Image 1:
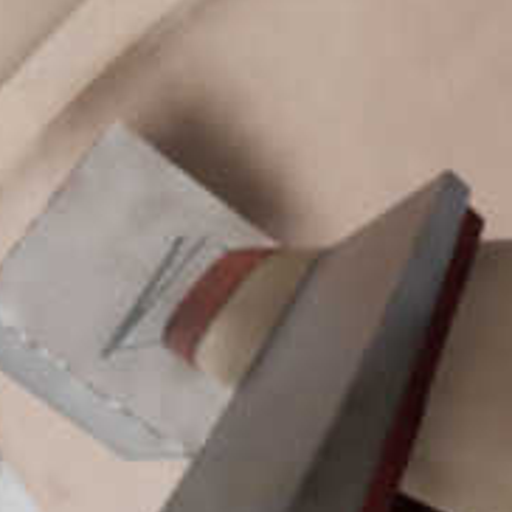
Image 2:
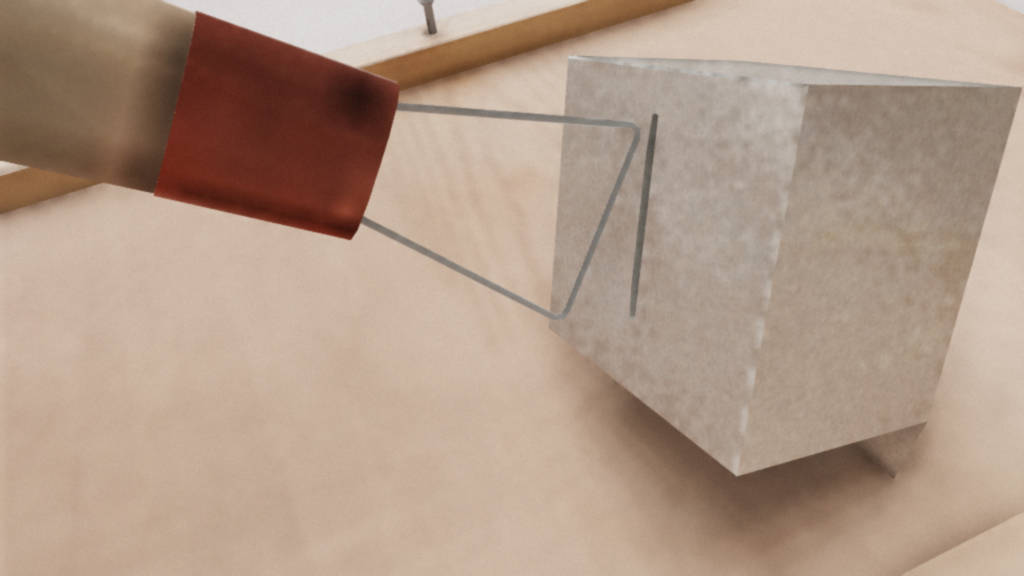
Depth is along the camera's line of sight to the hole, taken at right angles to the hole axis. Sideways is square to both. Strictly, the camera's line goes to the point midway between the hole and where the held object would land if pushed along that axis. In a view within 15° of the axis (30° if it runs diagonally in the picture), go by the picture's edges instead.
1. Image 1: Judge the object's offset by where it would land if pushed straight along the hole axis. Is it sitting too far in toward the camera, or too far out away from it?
Too far out away from it
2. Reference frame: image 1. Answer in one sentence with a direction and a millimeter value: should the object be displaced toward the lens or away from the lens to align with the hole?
It should be displaced 1.6 mm toward the lens.
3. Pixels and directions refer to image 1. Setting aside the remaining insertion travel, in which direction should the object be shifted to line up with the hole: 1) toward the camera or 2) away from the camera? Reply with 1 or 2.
1
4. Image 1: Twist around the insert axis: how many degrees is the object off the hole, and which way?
3°, clockwise
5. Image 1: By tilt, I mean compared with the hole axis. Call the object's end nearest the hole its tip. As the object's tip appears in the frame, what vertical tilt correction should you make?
Tip tilted down
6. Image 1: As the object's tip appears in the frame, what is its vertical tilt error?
Tip tilted up
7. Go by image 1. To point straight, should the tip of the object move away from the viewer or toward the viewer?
toward
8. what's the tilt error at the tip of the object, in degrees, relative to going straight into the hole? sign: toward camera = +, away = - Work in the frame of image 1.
-16°
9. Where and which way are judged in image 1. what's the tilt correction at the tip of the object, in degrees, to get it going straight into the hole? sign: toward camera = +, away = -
+16°
